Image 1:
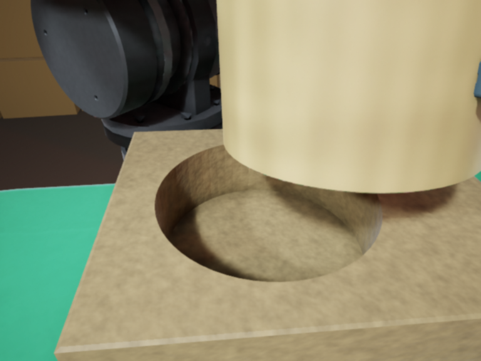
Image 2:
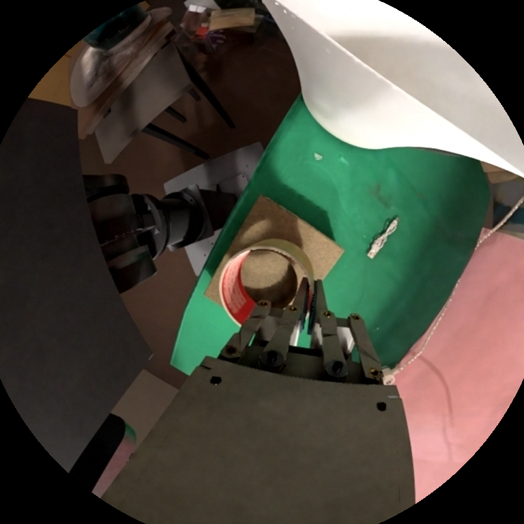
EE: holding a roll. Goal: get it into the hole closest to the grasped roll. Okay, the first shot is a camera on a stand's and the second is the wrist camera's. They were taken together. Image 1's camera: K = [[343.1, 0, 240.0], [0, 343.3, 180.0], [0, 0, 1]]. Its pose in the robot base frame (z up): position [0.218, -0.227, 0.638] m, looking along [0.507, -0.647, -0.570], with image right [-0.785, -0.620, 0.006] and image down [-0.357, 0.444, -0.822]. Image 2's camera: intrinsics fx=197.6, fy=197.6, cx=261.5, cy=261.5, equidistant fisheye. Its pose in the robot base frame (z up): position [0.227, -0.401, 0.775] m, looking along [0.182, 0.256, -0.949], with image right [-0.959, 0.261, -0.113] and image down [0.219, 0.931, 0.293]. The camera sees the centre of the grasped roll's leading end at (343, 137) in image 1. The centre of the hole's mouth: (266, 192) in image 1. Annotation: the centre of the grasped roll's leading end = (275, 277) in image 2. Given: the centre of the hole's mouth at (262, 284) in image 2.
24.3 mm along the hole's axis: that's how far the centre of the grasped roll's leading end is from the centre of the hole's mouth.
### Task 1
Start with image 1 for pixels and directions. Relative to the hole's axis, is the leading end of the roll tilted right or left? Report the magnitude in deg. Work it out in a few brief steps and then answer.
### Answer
Leading end at (343, 137)
30 mm back along its center line: (353, 42)
If it were straight, that would be at (361, 44)
The difference has a component of 6.7 px left
At about 3.53 px/mm, that's 6.7 / 3.53 = 1.9 mm
Its tail end leans asin(1.9 / 30) = 4° that way, so its leading end points right
So: Right, 4°
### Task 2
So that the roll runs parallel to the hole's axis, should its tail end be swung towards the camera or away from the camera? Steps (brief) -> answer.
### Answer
Leading end at (343, 137)
30 mm back along its center line: (353, 42)
If it were straight, that would be at (361, 44)
The difference has a component of 3.6 px away from the camera
At about 0.83 px/mm, that's 3.6 / 0.83 = 4.3 mm
Its tail end leans asin(4.3 / 30) = 8° that way, so its leading end points towards the camera
So: Towards
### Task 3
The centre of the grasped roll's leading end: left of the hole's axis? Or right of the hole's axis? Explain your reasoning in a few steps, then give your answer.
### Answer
Leading end at (343, 137), hole at (266, 192)
Gap along the axis ≈ 24.3 mm
Pushed straight in, it lands at (331, 195)
Its miss has a component of 64.9 px right
Scale that way ≈ 2.67 px/mm
Offset = 64.9 / 2.67 = 24.3 mm
So: Right
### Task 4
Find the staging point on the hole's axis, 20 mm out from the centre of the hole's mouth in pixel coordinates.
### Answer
(269, 146)
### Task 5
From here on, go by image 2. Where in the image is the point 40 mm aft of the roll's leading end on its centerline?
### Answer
(266, 291)
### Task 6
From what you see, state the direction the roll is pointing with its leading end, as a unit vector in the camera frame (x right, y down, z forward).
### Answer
[0.25, -0.22, 0.94]
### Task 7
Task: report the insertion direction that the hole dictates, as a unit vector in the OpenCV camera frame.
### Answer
[0.11, -0.29, 0.95]
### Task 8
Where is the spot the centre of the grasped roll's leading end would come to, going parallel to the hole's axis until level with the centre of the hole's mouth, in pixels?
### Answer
(276, 269)
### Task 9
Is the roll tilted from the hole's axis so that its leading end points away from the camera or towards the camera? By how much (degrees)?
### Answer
Away, 2°
